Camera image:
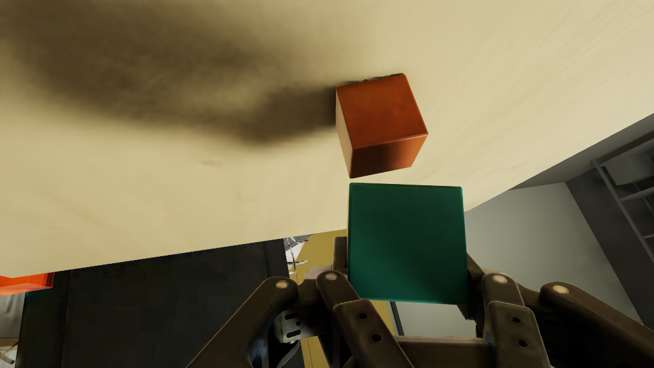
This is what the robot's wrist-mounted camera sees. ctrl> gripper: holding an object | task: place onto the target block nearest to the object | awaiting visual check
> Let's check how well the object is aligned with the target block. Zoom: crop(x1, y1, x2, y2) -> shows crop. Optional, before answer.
crop(250, 60, 550, 360)
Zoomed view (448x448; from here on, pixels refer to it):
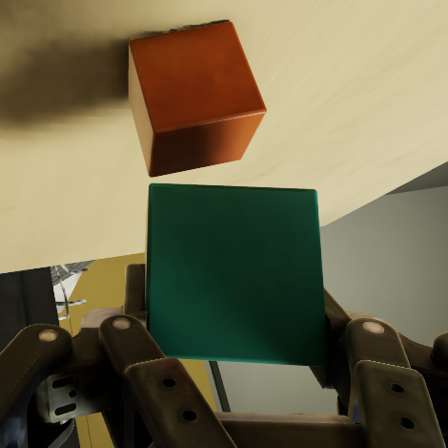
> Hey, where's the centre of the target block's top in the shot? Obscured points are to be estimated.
(203, 148)
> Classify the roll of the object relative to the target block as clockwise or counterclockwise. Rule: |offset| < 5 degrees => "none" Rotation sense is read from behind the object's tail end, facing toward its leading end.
none
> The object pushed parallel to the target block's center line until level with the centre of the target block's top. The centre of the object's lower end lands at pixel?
(202, 148)
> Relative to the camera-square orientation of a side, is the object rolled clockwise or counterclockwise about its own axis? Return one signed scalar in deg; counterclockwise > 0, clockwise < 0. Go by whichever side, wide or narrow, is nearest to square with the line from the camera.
-10
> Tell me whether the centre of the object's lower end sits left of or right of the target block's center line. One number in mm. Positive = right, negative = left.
0
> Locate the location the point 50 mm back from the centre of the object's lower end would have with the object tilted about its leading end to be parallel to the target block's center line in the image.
(265, 349)
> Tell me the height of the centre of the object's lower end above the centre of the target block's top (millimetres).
21 mm
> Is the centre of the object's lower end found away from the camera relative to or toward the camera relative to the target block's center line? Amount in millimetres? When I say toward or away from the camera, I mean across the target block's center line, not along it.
0 mm
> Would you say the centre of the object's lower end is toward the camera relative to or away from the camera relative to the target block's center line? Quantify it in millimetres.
0 mm
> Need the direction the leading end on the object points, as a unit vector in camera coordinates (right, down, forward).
[0.05, -0.97, 0.24]
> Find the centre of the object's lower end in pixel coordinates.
(219, 201)
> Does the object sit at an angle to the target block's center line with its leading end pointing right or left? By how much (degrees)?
Right, 16 degrees
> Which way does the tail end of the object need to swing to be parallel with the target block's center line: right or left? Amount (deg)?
Right, 16 degrees
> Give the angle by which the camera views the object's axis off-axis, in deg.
78 degrees
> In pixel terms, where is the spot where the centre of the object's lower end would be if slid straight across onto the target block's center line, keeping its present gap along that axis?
(219, 201)
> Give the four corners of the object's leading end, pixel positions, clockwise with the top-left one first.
(148, 181), (319, 188), (272, 216), (145, 211)
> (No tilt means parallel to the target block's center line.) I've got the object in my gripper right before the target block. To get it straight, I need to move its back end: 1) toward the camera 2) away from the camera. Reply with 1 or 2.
1
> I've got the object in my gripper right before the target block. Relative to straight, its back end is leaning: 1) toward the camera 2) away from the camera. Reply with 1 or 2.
2
